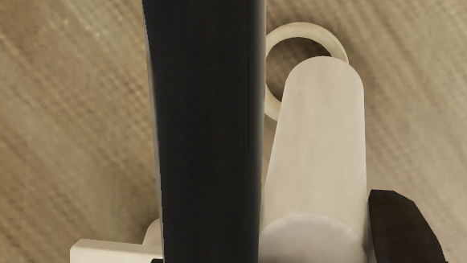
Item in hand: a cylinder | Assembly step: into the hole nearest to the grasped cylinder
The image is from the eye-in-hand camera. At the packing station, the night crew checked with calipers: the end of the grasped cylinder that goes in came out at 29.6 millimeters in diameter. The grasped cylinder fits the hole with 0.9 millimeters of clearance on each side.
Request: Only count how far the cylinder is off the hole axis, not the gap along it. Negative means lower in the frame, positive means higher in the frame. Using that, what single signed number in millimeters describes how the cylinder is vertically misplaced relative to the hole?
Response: -2.3 mm

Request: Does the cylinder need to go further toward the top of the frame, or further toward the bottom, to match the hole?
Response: Further toward the top

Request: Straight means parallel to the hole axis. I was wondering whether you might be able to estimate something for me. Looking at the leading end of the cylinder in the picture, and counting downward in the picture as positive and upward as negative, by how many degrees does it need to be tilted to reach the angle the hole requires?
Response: +17°

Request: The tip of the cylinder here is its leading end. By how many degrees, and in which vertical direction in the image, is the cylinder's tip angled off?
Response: 17° up

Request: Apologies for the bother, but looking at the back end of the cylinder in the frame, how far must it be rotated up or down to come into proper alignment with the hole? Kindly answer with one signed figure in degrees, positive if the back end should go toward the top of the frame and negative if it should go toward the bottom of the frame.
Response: +17°

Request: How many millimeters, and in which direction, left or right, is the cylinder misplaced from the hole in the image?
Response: 11.1 mm, right

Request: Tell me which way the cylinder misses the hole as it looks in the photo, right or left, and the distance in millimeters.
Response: Right, 11.1 millimeters

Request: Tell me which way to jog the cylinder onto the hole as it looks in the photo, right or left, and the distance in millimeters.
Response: Left, 11.1 millimeters
